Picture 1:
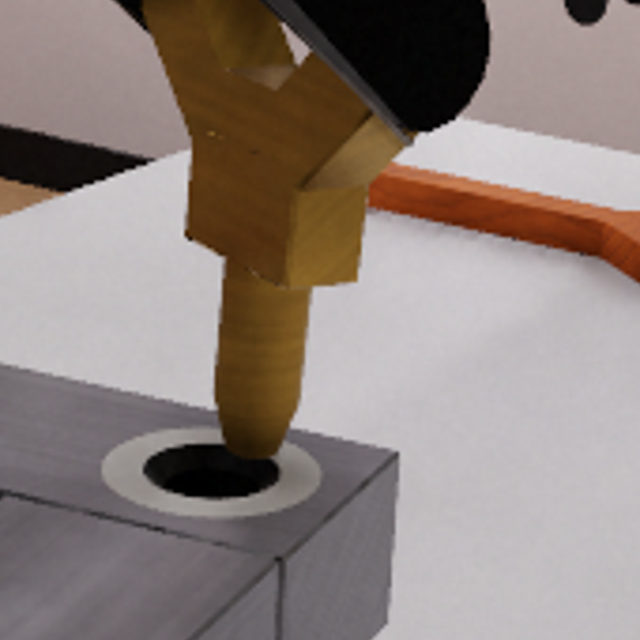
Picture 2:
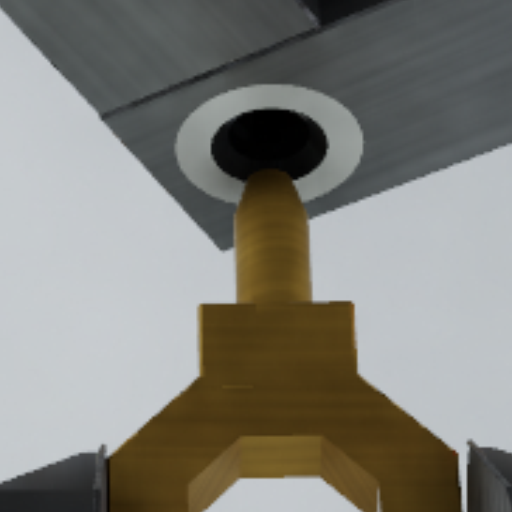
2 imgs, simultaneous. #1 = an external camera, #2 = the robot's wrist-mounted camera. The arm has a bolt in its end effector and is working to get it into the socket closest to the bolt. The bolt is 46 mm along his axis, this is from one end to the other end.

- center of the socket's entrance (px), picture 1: (211, 470)
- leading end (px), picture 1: (251, 451)
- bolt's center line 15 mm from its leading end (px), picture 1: (271, 238)
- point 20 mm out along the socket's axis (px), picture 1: (219, 182)
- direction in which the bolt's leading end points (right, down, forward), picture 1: [-0.12, 0.88, 0.45]
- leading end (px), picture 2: (269, 180)
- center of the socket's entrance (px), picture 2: (269, 146)
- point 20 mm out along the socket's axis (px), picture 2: (280, 350)
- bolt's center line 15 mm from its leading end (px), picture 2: (275, 338)
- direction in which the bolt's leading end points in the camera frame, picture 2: [-0.01, -0.75, 0.67]
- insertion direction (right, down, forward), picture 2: [-0.02, -0.70, 0.71]
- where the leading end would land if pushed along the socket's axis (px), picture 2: (268, 173)
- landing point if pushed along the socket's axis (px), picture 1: (251, 461)
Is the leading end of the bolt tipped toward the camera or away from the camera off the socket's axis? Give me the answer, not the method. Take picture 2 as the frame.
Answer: toward
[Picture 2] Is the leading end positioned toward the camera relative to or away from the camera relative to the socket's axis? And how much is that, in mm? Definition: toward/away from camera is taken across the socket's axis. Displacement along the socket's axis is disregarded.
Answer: 3.3 mm away
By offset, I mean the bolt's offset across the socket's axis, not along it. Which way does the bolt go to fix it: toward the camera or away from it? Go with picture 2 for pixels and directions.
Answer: Toward the camera, 3.3 mm.
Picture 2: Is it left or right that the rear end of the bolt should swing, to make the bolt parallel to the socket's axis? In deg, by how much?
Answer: 0.5 degrees right
